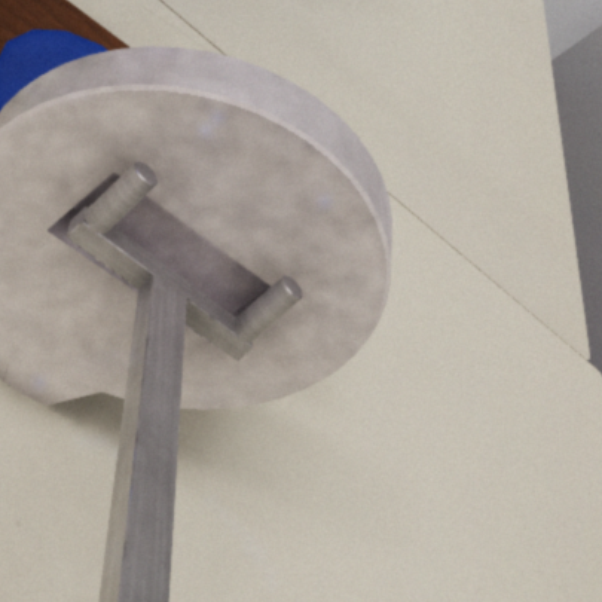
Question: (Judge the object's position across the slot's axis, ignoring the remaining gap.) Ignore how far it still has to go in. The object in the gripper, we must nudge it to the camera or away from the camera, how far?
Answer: Away from the camera, 10.4 mm.
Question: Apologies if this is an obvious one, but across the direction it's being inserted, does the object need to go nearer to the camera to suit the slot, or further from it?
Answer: further
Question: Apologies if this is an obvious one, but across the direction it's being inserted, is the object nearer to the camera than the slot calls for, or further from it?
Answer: nearer
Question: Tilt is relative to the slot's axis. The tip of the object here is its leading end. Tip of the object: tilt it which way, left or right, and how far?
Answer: 6.0° to the right
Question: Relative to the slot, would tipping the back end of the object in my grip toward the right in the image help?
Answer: No
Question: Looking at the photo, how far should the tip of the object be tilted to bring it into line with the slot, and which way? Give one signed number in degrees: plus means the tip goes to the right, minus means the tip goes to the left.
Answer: 6.0°
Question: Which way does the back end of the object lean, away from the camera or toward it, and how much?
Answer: Toward the camera, 11.6 degrees.
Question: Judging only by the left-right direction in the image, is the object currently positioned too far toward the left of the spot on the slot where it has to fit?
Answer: No
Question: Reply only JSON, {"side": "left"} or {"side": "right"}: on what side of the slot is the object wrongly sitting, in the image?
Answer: {"side": "right"}
